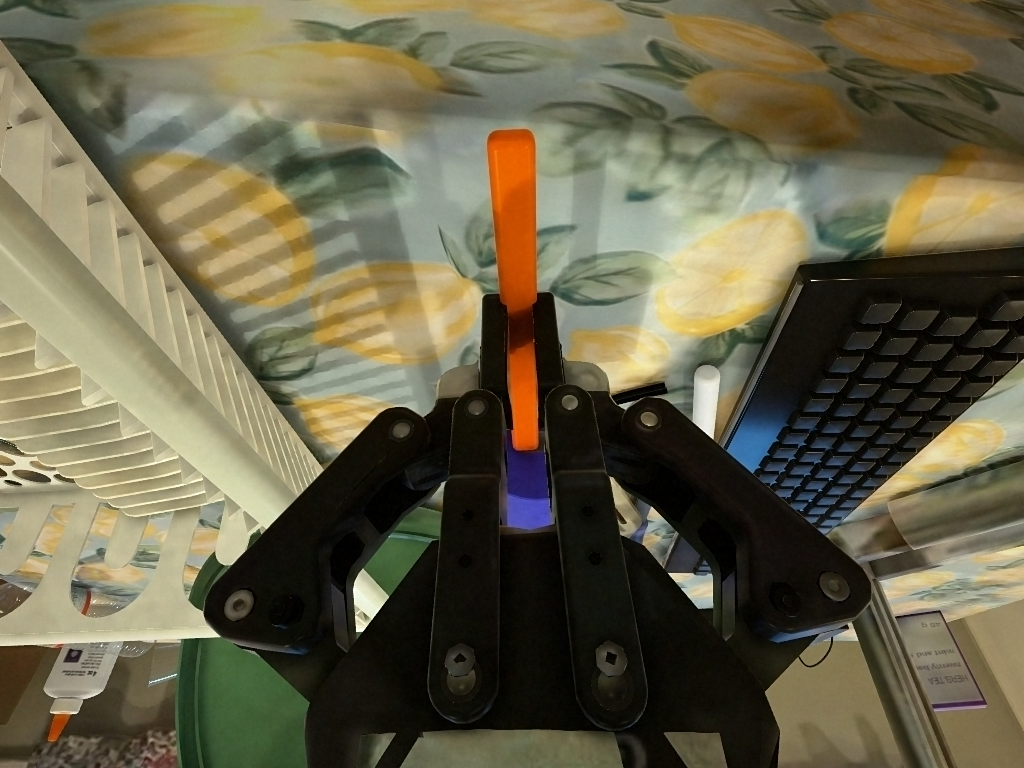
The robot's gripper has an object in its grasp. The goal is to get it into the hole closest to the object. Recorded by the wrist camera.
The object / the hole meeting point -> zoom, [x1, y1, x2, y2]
[480, 390, 580, 490]
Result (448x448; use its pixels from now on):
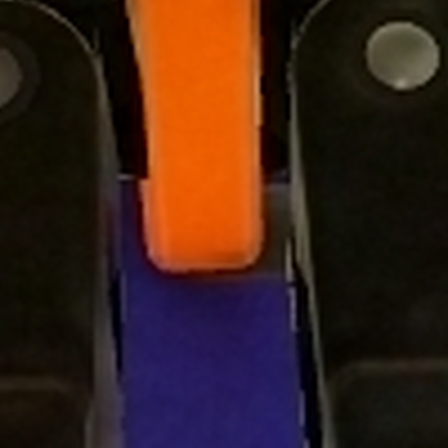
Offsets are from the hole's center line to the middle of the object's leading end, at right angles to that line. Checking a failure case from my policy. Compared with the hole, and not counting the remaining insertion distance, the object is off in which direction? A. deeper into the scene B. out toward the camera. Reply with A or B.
B
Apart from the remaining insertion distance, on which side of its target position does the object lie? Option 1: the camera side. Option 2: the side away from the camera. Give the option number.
1
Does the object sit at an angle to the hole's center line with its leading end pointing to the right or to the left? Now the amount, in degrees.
0.0°
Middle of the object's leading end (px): (204, 247)
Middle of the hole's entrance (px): (251, 232)
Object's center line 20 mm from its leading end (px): (198, 133)
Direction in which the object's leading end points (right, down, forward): [0.05, 0.61, 0.79]
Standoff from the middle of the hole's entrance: 0.0006 m
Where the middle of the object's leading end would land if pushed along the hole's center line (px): (204, 251)
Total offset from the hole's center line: 0.0050 m
